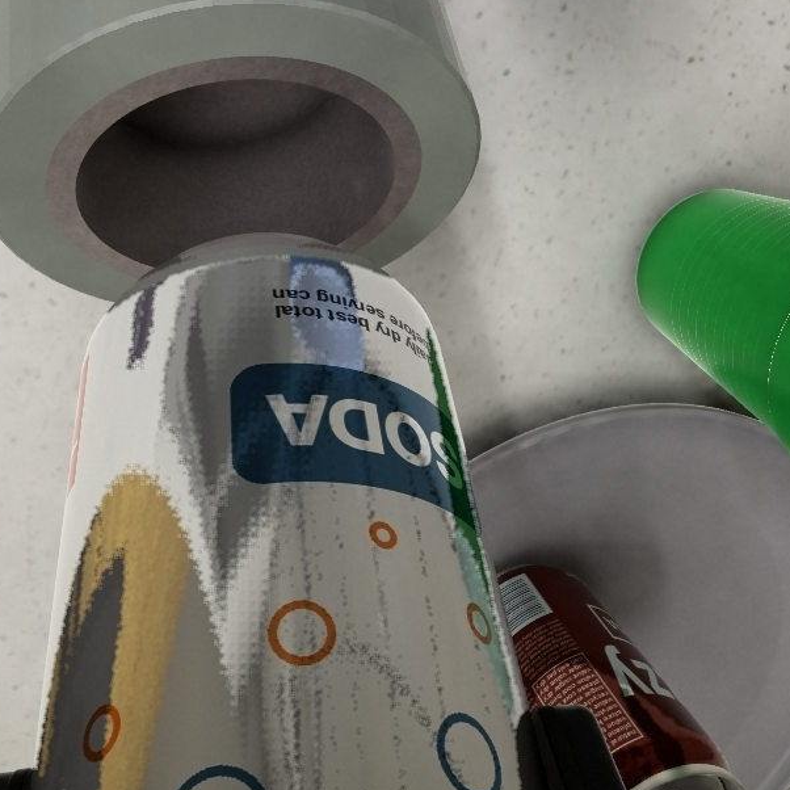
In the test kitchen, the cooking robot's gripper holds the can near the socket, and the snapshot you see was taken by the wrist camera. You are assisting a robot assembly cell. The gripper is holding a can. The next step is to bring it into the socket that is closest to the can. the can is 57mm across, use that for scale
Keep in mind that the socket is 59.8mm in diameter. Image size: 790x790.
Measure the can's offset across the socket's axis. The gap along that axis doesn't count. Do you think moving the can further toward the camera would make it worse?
Yes

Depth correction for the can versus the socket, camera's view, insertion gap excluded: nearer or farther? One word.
farther

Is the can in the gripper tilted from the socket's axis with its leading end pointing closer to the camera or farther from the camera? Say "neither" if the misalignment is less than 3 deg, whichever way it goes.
farther

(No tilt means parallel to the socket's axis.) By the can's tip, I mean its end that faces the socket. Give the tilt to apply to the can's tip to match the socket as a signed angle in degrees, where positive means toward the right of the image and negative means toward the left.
-3°

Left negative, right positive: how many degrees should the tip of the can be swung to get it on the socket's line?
-3°

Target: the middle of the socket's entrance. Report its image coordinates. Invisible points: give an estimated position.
[240, 191]

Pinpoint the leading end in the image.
[262, 334]

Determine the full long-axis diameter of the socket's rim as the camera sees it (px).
322

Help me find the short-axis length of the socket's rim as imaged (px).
193

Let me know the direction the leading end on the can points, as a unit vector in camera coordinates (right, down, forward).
[-0.12, -0.69, 0.71]

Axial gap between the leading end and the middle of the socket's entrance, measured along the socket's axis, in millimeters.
32.9 mm

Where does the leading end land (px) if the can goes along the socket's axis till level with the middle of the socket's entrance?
[239, 179]

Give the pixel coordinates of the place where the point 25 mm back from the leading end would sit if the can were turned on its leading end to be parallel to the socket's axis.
[283, 474]
